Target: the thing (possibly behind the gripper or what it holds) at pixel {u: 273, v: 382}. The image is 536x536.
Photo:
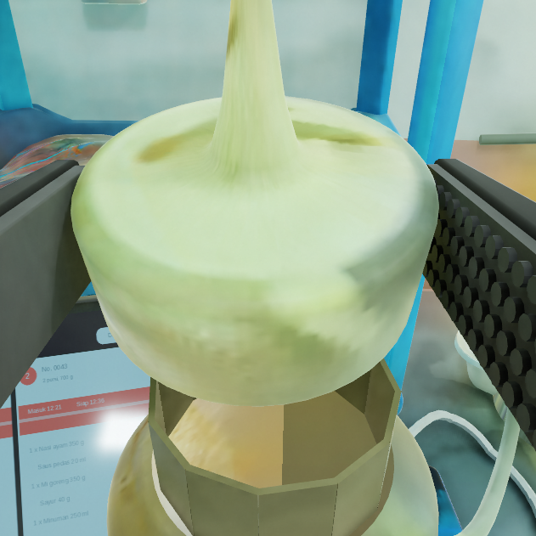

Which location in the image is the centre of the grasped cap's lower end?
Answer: (257, 274)
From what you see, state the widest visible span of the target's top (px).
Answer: 252
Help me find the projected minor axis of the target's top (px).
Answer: 185
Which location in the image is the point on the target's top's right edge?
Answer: (398, 381)
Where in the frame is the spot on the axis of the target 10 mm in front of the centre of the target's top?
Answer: (273, 349)
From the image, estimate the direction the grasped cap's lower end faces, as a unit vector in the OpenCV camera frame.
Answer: [0.00, 0.71, 0.70]
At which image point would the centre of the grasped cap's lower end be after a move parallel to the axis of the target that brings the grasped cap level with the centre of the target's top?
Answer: (258, 365)
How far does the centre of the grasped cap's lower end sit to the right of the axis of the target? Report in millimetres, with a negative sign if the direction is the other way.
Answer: -3.4
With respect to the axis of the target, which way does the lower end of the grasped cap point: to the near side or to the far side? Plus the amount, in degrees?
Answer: 13° to the far side
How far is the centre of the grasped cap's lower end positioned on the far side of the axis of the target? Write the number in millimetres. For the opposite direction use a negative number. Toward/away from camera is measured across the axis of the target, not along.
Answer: +5.6
